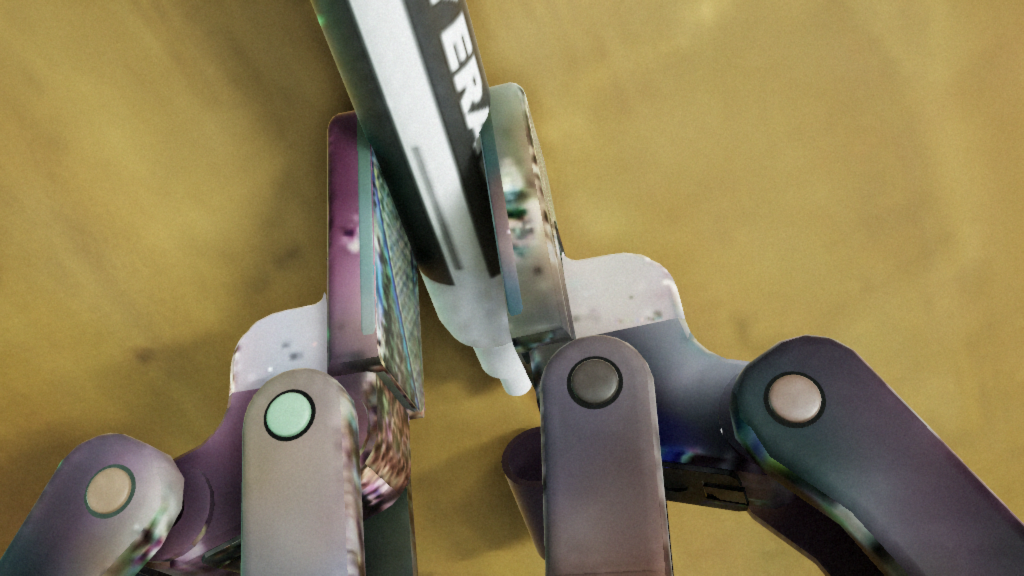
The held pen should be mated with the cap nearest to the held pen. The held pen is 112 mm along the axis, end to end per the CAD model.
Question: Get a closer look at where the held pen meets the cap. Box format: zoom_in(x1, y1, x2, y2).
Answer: zoom_in(370, 236, 710, 576)
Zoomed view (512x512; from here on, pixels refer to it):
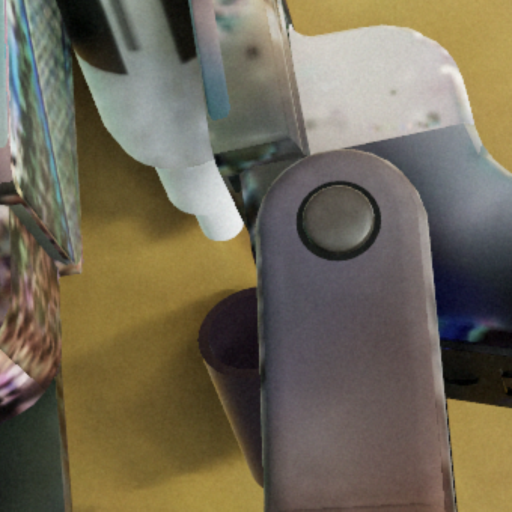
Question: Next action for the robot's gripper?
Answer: Swing the held pen's back end 9° away from the camera, pivoting on its leading end. Shift the held pen 3.6 mm toward the camera. Then guide it straight in.
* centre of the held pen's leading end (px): [222, 223]
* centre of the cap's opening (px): [255, 330]
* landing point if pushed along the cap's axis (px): [250, 308]
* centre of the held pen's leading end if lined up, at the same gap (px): [227, 245]
